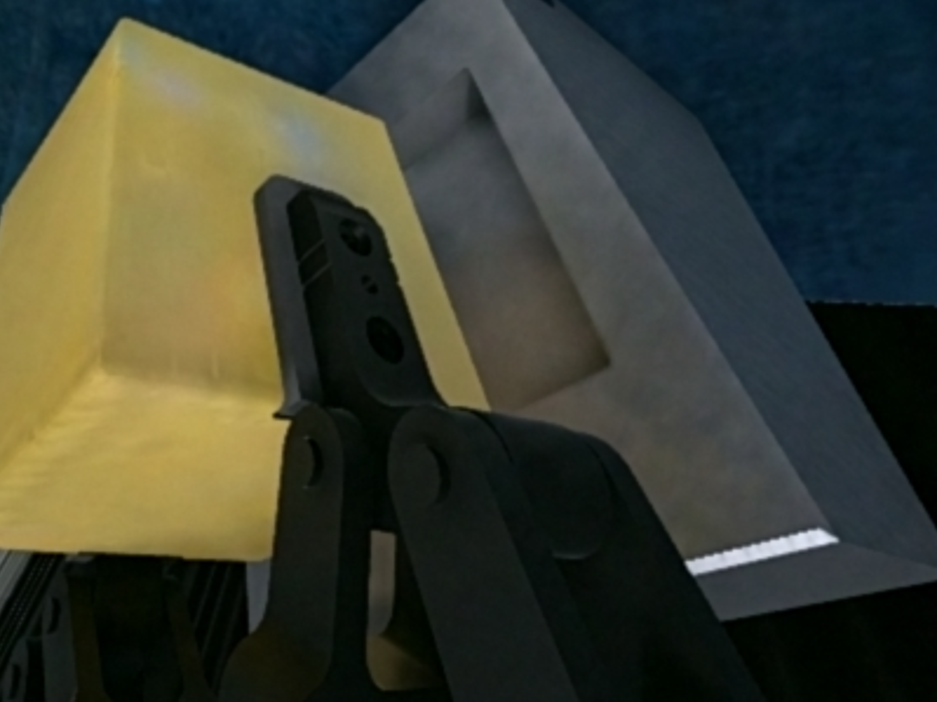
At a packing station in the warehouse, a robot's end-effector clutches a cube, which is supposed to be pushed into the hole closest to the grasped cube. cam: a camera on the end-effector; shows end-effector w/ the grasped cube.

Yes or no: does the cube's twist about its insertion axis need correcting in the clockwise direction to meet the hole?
Yes

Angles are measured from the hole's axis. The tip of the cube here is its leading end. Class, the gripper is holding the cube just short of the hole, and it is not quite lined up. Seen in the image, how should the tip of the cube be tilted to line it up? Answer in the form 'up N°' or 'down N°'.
down 3.6°

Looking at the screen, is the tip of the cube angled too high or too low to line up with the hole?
Too high

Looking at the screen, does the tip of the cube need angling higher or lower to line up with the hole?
Lower

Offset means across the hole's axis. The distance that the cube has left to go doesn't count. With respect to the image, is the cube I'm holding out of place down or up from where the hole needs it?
down

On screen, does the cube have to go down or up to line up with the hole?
Up

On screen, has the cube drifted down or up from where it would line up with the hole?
Down
